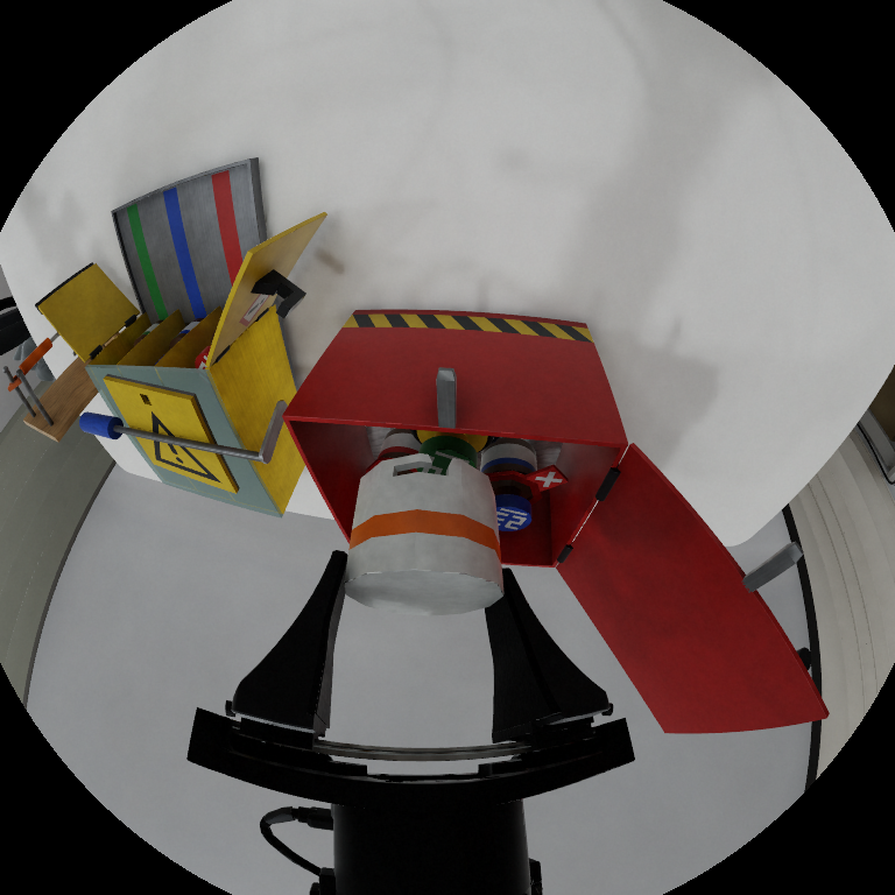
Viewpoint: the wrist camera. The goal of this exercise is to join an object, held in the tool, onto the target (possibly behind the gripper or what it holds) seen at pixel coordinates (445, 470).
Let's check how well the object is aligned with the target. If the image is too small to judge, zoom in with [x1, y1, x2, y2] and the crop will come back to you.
[310, 380, 580, 650]
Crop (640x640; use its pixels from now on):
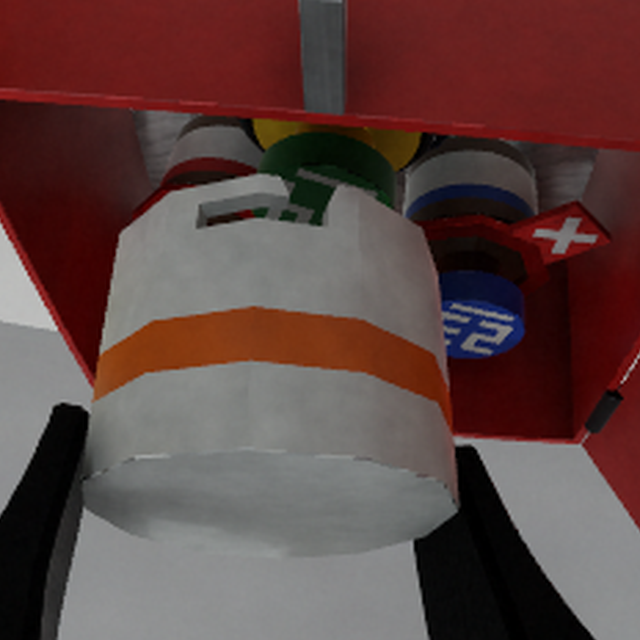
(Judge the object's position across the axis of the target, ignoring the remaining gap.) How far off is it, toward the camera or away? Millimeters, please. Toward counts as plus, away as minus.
+10.6 mm
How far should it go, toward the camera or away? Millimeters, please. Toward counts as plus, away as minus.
-10.6 mm
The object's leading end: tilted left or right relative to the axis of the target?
Left
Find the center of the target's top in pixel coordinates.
(321, 213)
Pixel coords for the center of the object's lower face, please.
(275, 278)
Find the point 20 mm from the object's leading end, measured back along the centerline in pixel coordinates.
(272, 369)
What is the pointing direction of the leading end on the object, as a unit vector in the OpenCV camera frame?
[-0.01, -0.75, 0.66]
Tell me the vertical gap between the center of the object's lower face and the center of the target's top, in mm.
26.0
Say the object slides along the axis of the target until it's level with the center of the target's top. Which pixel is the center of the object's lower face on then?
(295, 178)
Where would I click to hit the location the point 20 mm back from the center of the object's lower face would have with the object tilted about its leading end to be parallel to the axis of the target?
(257, 368)
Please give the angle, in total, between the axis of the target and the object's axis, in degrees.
8
